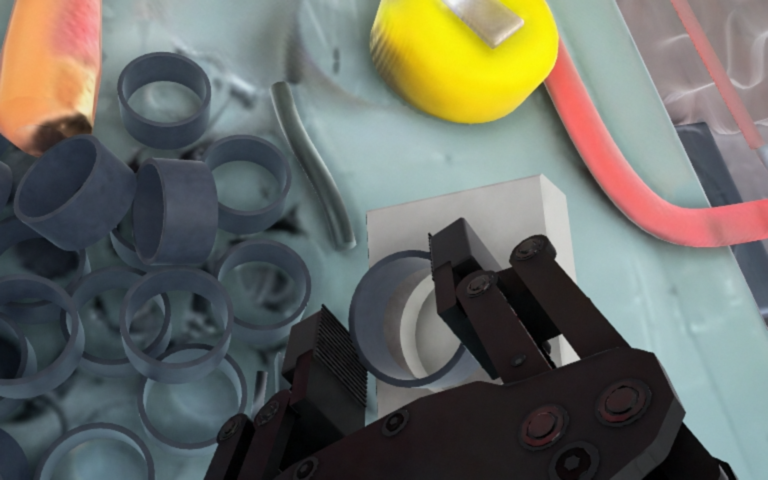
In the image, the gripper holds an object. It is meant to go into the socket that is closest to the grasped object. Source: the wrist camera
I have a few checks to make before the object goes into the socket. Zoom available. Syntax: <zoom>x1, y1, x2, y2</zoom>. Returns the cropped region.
<zoom>310, 180, 580, 450</zoom>
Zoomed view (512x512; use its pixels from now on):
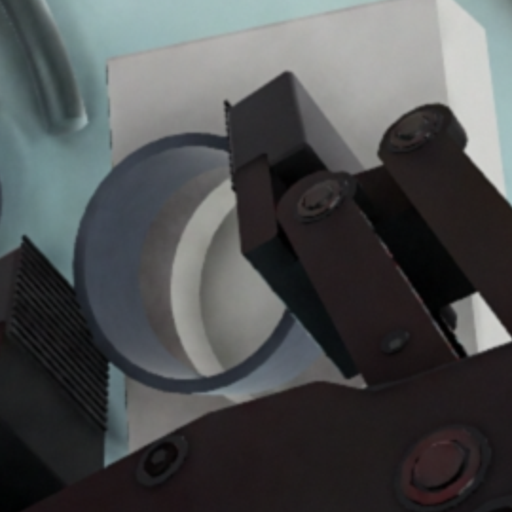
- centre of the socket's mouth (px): (284, 284)
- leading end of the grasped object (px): (235, 271)
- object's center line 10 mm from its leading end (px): (201, 264)
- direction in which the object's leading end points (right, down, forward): [0.45, 0.18, 0.87]
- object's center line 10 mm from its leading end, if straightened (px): (199, 263)
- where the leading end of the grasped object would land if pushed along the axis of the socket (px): (262, 277)
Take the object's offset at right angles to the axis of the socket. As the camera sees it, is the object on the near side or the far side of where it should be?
the far side
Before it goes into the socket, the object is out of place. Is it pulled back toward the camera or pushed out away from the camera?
Pushed out
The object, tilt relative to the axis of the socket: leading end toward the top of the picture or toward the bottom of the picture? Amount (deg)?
0 degrees
